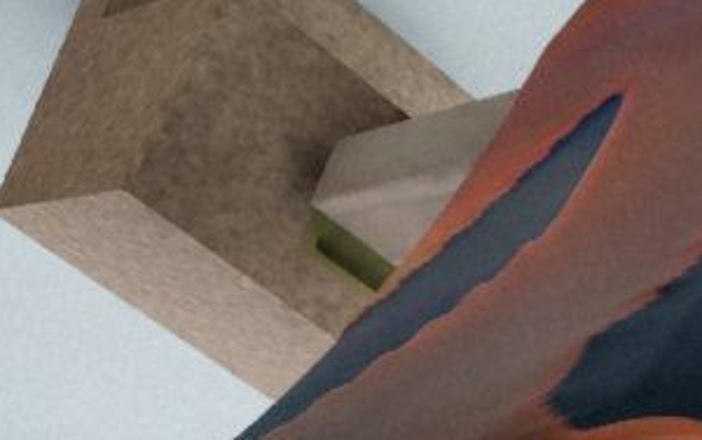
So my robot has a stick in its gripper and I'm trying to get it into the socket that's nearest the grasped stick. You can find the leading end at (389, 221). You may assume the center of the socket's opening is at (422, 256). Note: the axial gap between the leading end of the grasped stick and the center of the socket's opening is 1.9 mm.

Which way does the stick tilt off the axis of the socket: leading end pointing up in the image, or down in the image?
down
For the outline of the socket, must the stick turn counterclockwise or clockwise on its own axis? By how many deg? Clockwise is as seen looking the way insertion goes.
0°
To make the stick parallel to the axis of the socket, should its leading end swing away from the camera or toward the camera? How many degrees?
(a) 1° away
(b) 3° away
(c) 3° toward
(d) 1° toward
b
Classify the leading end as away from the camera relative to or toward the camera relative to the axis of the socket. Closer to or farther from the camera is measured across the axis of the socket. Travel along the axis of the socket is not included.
toward
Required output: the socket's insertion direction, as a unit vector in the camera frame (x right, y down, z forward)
[-0.59, 0.10, 0.80]
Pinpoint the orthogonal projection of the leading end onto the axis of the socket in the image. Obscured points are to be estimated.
(434, 255)
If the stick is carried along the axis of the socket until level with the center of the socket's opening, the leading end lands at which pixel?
(378, 222)
